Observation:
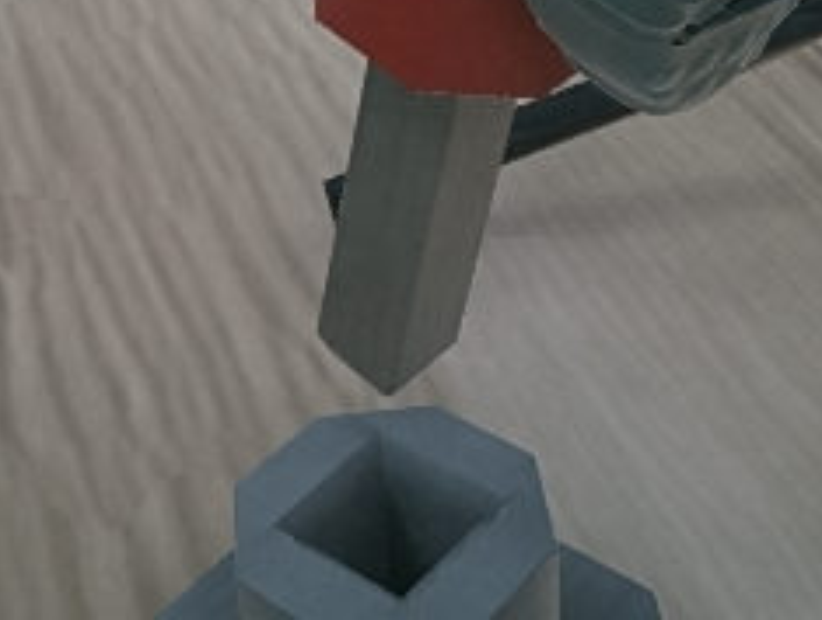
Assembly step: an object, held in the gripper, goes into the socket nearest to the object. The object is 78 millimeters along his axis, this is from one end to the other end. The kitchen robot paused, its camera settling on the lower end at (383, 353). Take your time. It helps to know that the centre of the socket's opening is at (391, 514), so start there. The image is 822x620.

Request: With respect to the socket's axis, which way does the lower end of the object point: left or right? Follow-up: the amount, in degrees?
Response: left, 10.1°

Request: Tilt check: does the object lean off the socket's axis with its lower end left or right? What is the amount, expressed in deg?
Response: left, 10.1°

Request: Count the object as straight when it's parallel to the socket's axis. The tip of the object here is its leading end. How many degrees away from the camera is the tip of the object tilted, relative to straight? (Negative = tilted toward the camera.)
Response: 12.4°

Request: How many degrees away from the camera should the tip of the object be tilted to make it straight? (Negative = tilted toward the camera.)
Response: -12.4°

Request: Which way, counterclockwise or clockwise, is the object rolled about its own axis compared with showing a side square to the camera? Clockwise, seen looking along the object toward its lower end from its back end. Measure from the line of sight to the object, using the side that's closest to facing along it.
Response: clockwise

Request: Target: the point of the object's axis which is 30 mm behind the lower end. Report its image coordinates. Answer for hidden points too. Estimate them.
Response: (449, 49)

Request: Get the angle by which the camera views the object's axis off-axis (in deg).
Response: 40.1°

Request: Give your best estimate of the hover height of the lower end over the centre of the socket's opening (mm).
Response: 14.8 mm

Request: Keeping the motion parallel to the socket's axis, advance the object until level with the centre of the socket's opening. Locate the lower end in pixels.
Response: (390, 511)
